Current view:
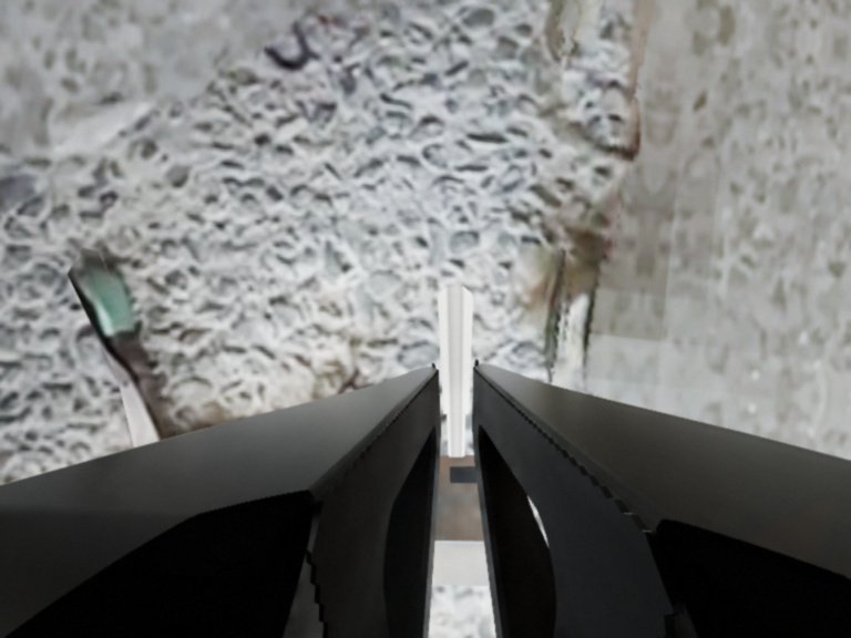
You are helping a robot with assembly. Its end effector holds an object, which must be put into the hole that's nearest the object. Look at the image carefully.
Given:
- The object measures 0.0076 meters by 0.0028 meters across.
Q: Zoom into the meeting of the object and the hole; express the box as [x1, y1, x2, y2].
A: [350, 350, 530, 530]
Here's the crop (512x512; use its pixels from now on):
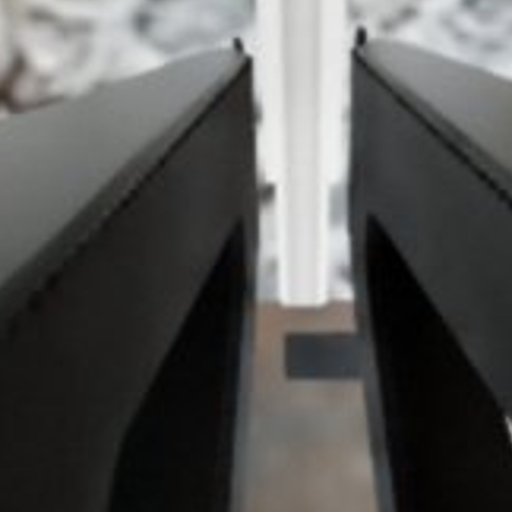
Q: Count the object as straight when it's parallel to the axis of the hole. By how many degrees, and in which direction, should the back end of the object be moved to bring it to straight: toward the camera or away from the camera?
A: 3°, away from the camera
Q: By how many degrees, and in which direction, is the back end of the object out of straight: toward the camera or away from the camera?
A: 3°, toward the camera
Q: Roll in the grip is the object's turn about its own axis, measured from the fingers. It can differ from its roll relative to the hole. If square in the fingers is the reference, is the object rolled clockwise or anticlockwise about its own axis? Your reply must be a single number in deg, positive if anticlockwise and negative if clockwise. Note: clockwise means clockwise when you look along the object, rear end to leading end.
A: +1
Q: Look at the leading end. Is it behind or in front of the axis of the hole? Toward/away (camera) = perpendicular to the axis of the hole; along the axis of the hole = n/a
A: in front
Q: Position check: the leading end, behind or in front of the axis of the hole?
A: in front
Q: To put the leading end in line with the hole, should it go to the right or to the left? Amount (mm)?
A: right, 3.0 mm
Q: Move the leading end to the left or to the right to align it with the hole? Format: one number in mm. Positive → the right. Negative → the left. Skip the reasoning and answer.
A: +3.0
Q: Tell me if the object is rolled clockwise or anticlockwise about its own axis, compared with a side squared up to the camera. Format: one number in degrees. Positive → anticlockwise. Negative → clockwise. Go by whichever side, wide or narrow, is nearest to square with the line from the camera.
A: +2
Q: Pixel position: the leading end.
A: (302, 294)
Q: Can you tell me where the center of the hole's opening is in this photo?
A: (326, 355)
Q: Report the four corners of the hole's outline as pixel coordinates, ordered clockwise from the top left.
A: (283, 332), (366, 332), (371, 380), (285, 380)
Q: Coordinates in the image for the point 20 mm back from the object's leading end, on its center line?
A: (301, 194)
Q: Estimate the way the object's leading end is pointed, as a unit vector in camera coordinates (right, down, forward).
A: [0.06, 0.80, 0.60]
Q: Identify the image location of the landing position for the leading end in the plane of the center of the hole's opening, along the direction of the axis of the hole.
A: (304, 376)
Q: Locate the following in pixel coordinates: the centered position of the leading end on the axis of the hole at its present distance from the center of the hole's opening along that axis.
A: (327, 272)
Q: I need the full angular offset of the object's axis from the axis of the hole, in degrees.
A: 3 degrees
